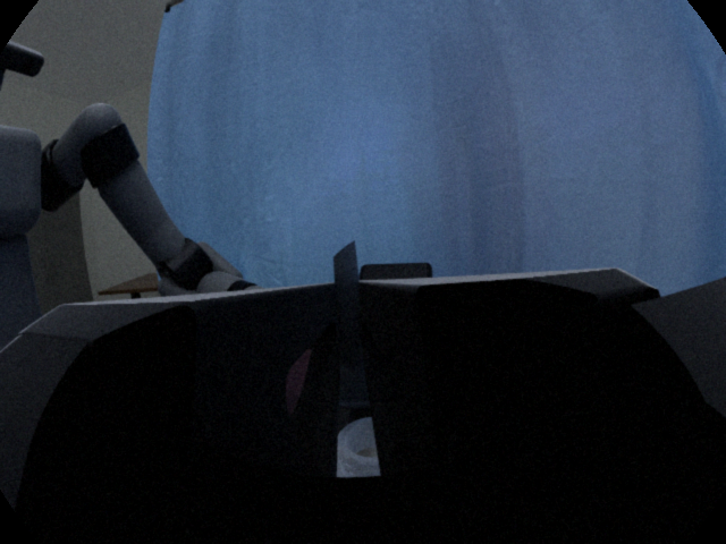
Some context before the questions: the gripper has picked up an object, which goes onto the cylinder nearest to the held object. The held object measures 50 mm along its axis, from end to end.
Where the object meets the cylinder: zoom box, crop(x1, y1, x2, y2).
crop(180, 140, 570, 530)
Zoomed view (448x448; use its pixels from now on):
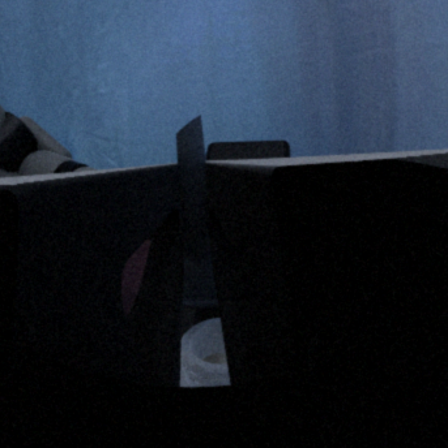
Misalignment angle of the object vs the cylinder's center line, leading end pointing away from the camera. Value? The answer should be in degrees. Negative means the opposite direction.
-1
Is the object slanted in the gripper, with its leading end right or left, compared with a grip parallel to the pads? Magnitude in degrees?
0°
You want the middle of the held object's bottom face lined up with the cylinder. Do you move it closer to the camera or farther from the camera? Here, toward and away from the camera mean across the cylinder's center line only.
Closer
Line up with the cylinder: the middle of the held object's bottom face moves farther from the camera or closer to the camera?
Closer
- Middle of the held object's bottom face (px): (201, 286)
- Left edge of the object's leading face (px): (163, 288)
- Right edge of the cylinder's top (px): (263, 336)
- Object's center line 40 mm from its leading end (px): (190, 152)
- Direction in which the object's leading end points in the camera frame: [0.06, 0.98, 0.18]
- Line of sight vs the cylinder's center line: 46°
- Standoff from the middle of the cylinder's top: 15.5 mm
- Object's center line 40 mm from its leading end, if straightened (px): (189, 153)
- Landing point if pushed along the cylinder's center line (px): (206, 324)
